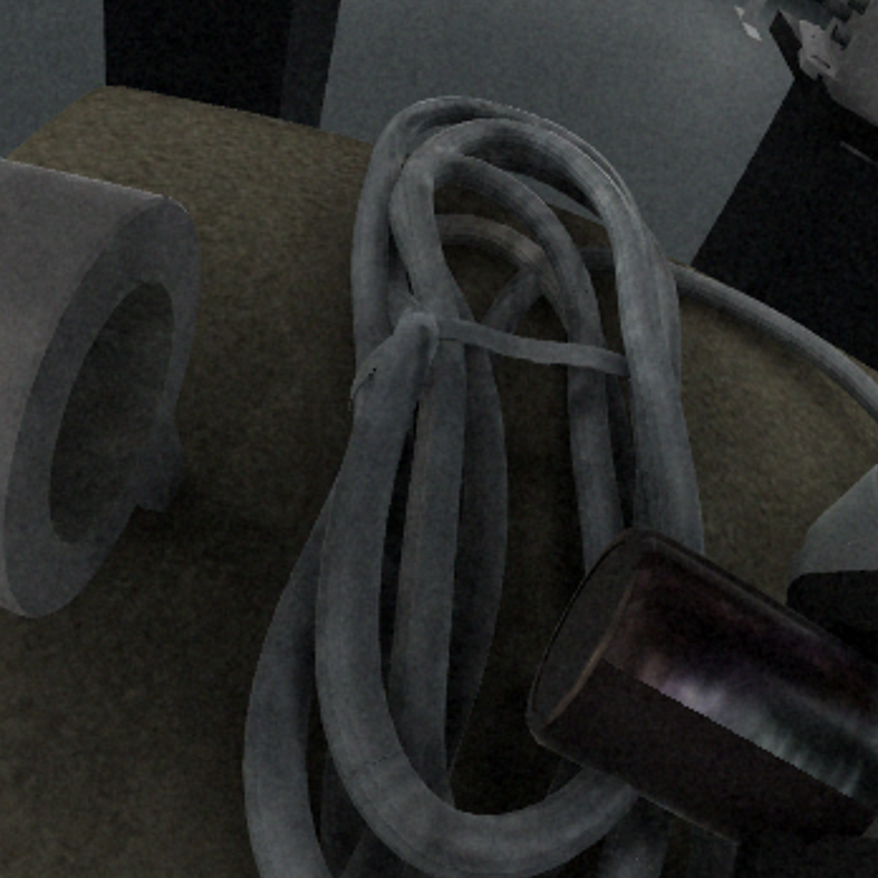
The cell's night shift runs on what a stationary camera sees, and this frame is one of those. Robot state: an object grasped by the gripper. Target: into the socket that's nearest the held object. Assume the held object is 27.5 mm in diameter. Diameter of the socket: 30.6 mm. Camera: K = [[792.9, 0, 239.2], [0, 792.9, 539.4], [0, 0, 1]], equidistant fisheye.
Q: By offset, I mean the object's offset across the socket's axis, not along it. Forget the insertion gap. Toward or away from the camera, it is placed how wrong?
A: Too far away from the camera

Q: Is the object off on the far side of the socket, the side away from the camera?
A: Yes

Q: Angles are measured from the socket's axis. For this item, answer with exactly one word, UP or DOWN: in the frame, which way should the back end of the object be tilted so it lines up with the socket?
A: UP

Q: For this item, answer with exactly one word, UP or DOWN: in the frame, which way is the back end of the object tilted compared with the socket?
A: DOWN

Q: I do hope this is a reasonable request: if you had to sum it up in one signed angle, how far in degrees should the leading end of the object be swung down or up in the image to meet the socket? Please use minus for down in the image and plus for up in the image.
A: -7°

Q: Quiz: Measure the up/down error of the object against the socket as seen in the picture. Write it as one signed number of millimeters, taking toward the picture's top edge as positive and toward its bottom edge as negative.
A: -4.3 mm

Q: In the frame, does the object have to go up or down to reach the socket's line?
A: It has to go up in the frame.

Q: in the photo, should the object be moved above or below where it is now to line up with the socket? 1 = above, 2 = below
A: 1

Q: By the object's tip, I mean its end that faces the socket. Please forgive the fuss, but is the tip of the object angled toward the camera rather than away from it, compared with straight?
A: No
